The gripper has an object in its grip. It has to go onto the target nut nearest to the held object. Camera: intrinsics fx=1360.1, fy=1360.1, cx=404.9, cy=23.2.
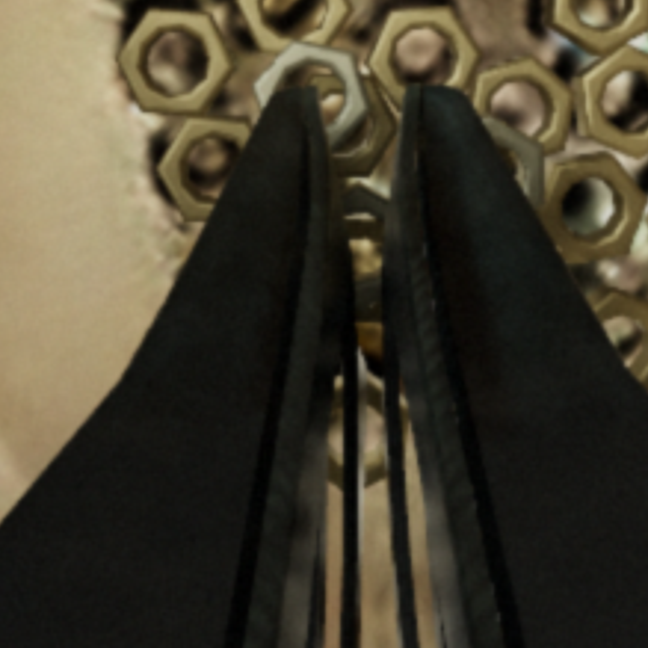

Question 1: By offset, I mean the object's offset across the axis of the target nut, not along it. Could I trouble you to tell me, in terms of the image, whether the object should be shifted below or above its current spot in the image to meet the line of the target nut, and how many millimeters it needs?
Below, 2.6 mm

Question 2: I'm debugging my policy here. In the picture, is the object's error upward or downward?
Upward
